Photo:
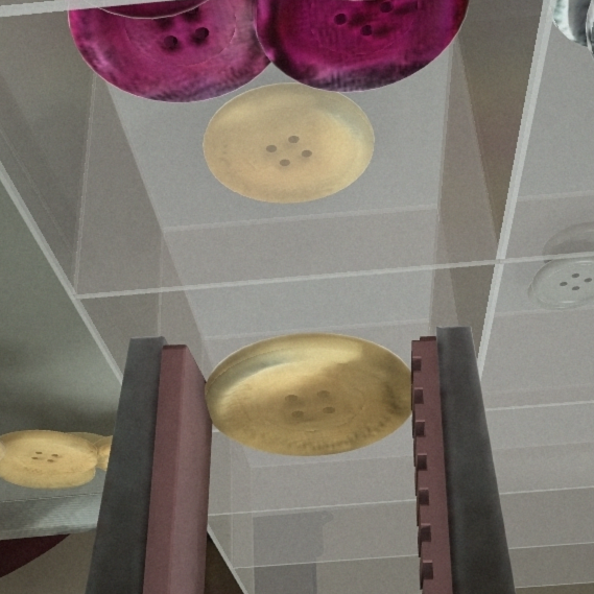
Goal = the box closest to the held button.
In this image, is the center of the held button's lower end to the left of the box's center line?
No
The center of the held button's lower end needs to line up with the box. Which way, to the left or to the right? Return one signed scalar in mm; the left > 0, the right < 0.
1.2
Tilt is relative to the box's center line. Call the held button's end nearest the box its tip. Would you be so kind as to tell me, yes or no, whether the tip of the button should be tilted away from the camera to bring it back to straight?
No
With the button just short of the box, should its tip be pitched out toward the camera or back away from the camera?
Out toward the camera
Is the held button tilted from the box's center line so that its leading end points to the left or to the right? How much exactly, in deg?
1.0° right
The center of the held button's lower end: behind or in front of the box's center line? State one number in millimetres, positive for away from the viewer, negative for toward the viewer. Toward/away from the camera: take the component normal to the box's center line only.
-7.6
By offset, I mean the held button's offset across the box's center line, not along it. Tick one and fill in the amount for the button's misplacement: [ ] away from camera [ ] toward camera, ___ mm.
Toward camera, 7.6 mm
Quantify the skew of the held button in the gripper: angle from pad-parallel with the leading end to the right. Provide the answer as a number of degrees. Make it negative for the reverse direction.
-2.9
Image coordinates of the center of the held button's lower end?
(309,388)
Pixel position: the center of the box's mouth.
(300,362)
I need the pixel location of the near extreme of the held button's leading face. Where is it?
(307,328)
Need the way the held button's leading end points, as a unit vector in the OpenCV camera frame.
[-0.03, -0.80, 0.60]
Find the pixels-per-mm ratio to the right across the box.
6.5
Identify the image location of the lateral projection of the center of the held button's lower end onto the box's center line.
(302,411)
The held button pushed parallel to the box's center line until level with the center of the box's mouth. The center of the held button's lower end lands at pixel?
(307,338)
